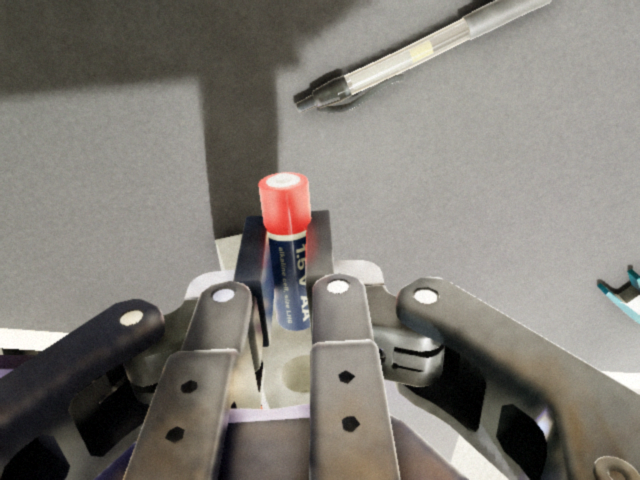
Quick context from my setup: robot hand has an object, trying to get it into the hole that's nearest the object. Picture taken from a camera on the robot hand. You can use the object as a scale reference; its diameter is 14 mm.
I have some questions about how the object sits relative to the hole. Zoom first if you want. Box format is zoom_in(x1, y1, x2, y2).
zoom_in(190, 160, 470, 440)
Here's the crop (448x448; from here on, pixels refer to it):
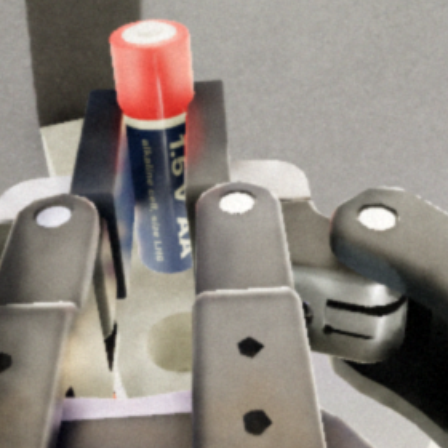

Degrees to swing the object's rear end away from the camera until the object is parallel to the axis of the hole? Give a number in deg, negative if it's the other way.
-1

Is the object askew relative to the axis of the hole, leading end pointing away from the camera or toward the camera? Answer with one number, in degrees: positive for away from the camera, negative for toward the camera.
-1

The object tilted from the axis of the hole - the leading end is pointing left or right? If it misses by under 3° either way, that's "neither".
neither

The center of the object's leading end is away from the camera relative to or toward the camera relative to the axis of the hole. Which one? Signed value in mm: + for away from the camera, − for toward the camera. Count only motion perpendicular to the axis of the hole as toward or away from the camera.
-2

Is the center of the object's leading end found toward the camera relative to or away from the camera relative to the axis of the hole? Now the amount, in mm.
Toward, 2 mm

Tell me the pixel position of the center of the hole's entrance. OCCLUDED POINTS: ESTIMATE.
(184, 340)

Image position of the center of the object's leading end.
(172, 253)

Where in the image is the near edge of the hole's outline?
(187, 372)

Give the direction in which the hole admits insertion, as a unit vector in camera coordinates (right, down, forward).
[0.06, 0.86, 0.51]

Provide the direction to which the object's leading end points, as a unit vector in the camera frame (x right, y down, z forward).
[0.06, 0.87, 0.49]

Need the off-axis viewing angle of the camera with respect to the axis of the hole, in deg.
43°

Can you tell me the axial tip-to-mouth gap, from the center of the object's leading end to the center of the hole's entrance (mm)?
28 mm

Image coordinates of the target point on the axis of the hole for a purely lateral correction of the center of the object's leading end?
(174, 247)

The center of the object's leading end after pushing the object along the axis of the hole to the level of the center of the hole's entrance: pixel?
(182, 347)

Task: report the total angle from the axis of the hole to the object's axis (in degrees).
1°
